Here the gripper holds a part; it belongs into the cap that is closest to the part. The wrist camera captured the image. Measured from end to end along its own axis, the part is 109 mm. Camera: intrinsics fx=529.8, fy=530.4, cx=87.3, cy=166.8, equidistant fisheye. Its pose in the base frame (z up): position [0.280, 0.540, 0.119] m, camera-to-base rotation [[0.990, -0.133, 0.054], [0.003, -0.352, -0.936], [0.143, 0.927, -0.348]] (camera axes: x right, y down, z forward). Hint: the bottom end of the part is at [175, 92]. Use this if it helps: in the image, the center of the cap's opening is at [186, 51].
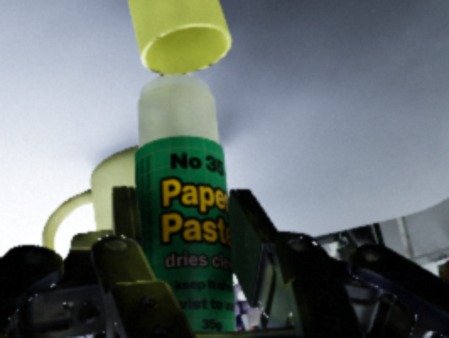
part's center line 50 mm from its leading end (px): [183, 229]
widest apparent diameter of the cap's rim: 84 px
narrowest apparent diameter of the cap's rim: 43 px
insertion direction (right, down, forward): [-0.14, -0.93, 0.35]
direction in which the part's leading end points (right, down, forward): [0.02, -0.92, 0.40]
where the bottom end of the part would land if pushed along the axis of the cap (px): [172, 80]
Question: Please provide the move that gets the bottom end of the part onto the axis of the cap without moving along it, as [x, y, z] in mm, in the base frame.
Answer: [2.1, 18.9, 0.0]
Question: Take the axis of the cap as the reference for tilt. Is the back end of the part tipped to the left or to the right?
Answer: left
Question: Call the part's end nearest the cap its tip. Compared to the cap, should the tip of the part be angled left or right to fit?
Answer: Left.
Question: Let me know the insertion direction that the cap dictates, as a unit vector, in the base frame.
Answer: [0.00, 0.00, -1.00]
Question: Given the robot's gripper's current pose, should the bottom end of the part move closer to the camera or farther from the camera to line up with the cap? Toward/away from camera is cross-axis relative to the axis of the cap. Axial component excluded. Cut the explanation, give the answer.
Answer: closer
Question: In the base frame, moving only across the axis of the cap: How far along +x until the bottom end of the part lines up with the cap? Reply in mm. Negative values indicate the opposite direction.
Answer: 2.1
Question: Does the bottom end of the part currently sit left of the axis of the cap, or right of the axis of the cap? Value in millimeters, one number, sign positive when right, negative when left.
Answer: -7.3
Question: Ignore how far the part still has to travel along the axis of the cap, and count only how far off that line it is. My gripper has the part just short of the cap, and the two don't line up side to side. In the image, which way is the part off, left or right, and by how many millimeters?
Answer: Left, 7.3 mm
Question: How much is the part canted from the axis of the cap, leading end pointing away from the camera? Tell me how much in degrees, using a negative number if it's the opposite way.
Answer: 5
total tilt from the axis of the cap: 10°
